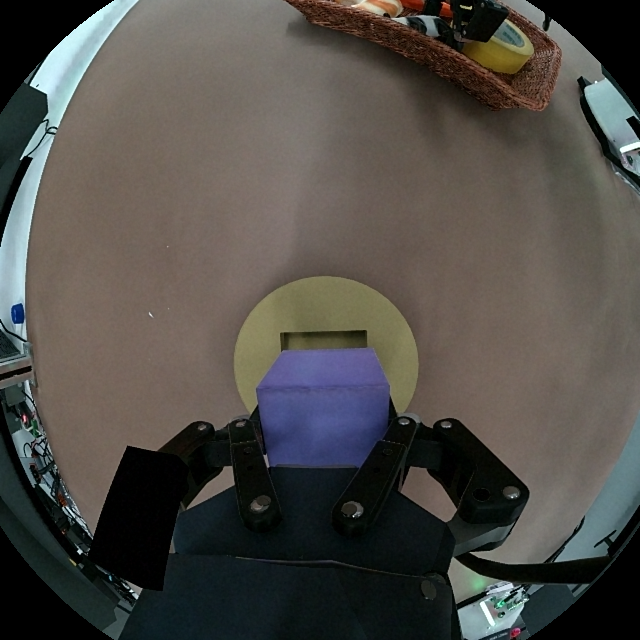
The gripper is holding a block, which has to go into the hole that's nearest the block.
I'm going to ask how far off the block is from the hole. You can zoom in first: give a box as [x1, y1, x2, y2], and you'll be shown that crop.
[210, 280, 420, 490]
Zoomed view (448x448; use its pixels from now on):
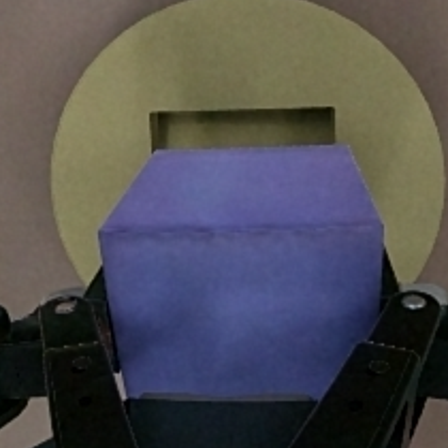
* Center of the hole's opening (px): [244, 200]
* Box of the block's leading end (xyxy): [153, 143, 348, 315]
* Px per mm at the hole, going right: 2.8
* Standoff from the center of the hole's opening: 22 mm
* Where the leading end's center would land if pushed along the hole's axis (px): [256, 213]
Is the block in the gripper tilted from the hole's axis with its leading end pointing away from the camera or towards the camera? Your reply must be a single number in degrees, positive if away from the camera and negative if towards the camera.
-3
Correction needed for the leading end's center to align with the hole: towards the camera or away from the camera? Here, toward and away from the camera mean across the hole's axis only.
Towards
